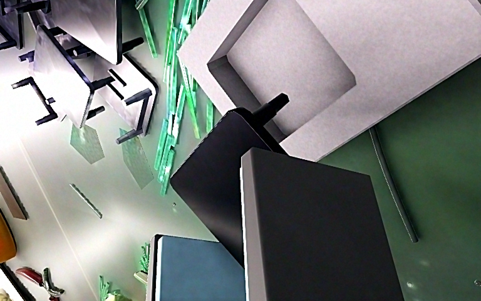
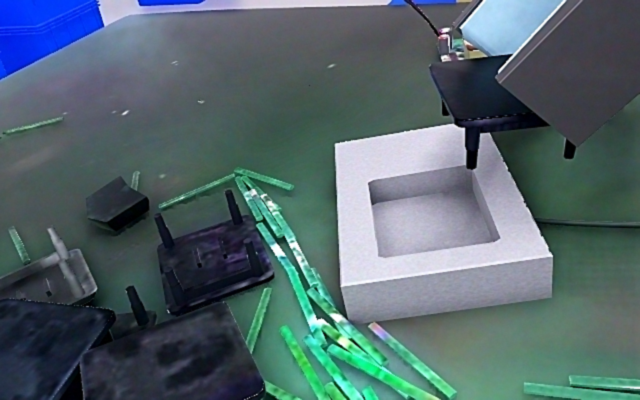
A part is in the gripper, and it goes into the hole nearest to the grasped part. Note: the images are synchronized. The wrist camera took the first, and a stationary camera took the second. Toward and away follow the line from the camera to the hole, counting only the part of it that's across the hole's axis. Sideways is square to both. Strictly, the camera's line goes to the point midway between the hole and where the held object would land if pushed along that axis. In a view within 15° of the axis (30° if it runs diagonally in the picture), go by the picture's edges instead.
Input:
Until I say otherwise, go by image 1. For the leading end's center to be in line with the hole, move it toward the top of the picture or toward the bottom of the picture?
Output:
Up
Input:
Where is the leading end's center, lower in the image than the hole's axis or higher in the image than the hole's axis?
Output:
Lower
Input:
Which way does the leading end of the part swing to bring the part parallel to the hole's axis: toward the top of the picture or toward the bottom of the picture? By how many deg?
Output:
Down, 4°
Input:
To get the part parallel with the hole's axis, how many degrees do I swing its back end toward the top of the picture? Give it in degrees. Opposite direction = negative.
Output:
4
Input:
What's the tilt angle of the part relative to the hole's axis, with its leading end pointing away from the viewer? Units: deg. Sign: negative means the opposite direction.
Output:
0
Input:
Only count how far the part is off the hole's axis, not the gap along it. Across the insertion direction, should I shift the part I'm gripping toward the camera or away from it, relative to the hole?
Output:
I should shift it away from the camera.
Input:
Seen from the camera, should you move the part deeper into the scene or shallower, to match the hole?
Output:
Deeper
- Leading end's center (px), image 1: (283, 171)
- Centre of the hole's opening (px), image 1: (271, 72)
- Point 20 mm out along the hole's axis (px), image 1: (229, 96)
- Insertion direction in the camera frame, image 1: [0.64, -0.45, 0.62]
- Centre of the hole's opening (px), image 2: (428, 207)
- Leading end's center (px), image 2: (502, 133)
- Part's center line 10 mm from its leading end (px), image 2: (504, 104)
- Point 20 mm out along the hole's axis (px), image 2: (422, 157)
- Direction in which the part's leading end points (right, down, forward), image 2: [0.11, 0.83, 0.55]
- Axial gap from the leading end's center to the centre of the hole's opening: 23 mm
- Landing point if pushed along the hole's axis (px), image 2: (504, 192)
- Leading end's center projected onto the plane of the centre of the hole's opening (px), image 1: (326, 136)
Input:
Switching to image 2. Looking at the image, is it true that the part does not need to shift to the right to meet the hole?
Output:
Yes
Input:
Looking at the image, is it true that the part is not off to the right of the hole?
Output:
No
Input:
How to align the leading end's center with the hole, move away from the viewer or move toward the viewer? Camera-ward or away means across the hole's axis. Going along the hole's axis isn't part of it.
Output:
Toward
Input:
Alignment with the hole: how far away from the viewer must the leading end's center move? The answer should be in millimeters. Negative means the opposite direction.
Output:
-6
